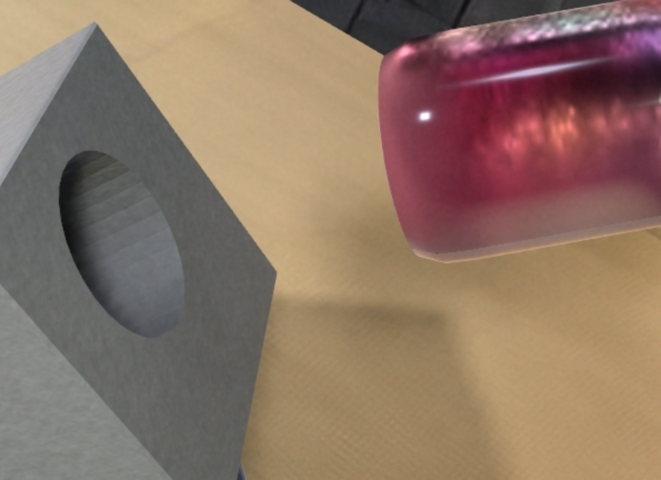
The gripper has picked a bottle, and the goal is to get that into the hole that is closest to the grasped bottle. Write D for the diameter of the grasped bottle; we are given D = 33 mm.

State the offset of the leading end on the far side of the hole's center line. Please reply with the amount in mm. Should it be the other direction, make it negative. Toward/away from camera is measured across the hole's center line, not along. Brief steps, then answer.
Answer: Leading end at (401, 156), hole at (125, 242)
Gap along the axis ≈ 53.5 mm
Pushed straight in, it lands at (115, 284)
Its miss has a component of 26.4 px to the near side
Scale that way ≈ 3.0 px/mm
Offset = 26.4 / 3.0 = 8.8 mm
Answer: -8.8
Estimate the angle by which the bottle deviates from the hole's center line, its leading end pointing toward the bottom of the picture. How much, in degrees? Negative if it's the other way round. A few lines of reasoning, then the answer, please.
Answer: Leading end at (401, 156)
30 mm back along its center line: (614, 118)
If it were straight, that would be at (599, 67)
The difference has a component of 53.7 px toward the bottom of the picture
At about 7.31 px/mm, that's 53.7 / 7.31 = 7.3 mm
Its rear end leans asin(7.3 / 30) = 14° that way, so its leading end points toward the top of the picture
Answer: -14
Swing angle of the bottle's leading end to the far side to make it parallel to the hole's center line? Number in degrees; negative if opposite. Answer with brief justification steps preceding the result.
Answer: If it were straight, the bottle would be seen about 75° from end-on
It's seen about 79° from end-on
Its rear end leans 79 - 75 = 4° to the far side, so its leading end points to the near side
Answer: 4
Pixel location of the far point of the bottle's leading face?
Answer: (418, 145)
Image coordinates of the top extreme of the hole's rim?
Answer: (83, 150)
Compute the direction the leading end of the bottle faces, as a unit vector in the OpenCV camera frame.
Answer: [-0.93, 0.15, 0.34]
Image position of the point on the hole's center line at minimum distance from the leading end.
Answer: (399, 115)
